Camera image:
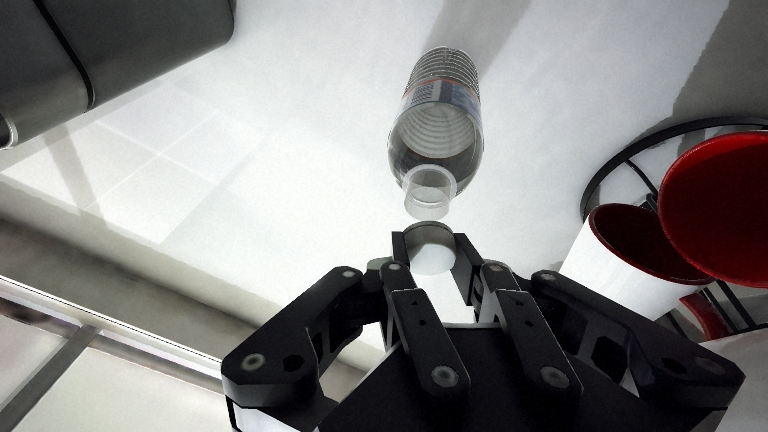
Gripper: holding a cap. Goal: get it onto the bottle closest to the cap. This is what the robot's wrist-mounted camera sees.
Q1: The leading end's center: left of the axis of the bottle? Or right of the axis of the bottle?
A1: right
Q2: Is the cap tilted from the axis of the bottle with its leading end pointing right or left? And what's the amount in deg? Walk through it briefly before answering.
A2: Leading end at (426, 239)
10 mm back along its center line: (428, 253)
If it were straight, that would be at (425, 253)
The difference has a component of 3.3 px right
At about 1.89 px/mm, that's 3.3 / 1.89 = 1.7 mm
Its rear end leans asin(1.7 / 10) = 10° that way, so its leading end points left
Answer: 10° left
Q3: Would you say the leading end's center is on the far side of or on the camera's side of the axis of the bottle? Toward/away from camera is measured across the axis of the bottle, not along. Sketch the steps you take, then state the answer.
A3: Leading end at (426, 239), bottle at (428, 188)
Gap along the axis ≈ 27.1 mm
Pushed straight on, it lands at (430, 208)
Its miss has a component of 19.2 px away from the camera
Scale that way ≈ 1.28 px/mm
Offset = 19.2 / 1.28 = 15.0 mm
Answer: far side
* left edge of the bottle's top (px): (401, 185)
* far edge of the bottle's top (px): (426, 209)
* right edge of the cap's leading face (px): (454, 240)
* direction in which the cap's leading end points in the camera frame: [0.02, -0.68, 0.73]
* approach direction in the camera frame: [0.19, -0.67, 0.72]
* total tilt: 10°
